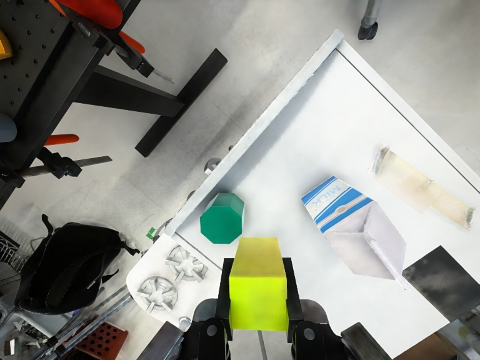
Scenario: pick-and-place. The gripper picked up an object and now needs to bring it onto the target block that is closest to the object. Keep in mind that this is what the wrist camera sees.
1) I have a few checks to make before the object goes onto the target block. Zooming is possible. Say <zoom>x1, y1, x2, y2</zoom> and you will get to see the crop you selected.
<zoom>180, 160, 380, 360</zoom>
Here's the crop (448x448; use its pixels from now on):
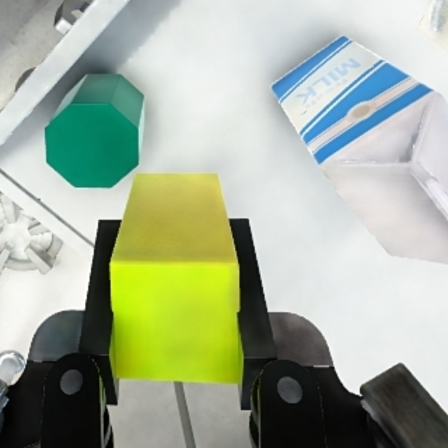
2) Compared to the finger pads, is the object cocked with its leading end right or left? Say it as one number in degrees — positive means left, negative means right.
-1
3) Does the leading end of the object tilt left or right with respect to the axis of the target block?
right
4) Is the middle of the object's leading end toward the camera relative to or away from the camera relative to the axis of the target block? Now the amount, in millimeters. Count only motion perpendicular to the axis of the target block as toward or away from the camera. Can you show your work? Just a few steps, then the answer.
Leading end at (177, 211), target block at (91, 148)
Gap along the axis ≈ 19.2 mm
Pushed straight on, it lands at (176, 183)
Its miss has a component of 20.5 px away from the camera
Scale that way ≈ 2.28 px/mm
Offset = 20.5 / 2.28 = 9.0 mm
Answer: away, 9.0 mm
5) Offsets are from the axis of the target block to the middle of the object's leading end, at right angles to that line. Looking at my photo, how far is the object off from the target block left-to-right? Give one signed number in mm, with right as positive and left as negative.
+35.6 mm
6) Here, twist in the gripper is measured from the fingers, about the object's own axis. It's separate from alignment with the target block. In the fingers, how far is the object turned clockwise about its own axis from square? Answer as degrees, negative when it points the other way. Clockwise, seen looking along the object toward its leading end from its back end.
1
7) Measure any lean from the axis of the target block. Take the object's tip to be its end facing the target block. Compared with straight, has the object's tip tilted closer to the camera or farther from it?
Farther from the camera.
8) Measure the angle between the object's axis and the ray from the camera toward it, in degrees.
24 degrees
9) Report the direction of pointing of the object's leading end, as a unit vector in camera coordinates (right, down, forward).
[0.10, -0.08, 0.99]
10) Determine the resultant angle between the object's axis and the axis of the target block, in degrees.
9 degrees
